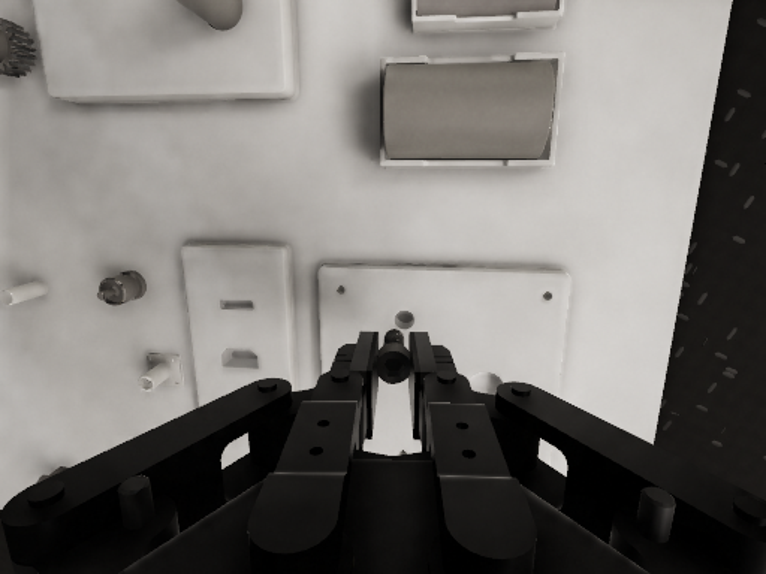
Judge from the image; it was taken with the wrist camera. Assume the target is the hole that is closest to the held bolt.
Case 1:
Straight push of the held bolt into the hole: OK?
Not yet. Tilt the held bolt's back end 5 degrees to the left, pivoting on its leading end. Shift the held bolt 2 mm to the right and 2 mm nearer to the camera. Then guide it straight in.
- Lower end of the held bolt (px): [394, 338]
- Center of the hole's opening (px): [404, 320]
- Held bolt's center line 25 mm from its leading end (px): [393, 363]
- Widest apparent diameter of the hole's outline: 20 px
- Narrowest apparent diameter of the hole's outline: 18 px
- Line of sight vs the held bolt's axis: 21 degrees
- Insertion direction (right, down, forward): [0.12, -0.24, 0.96]
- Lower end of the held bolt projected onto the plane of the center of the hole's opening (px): [397, 323]
